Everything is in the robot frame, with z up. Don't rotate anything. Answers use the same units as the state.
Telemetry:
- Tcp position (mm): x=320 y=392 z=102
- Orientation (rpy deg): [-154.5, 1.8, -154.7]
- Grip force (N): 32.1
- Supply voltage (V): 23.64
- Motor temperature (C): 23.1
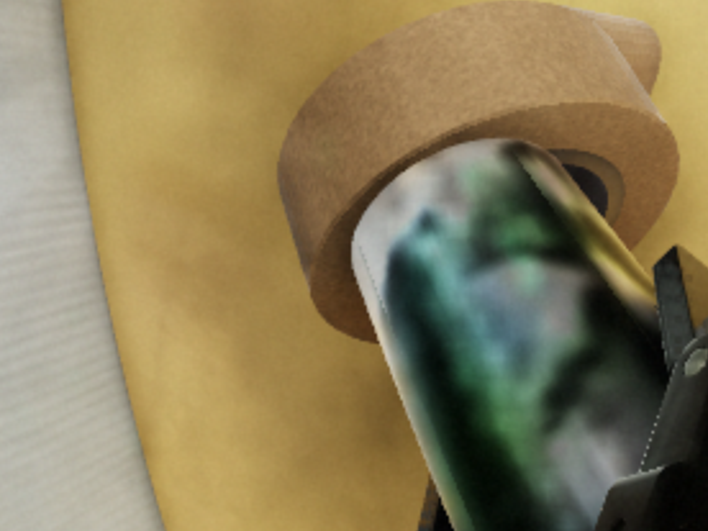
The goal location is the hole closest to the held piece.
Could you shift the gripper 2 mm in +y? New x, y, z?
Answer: x=320 y=394 z=102
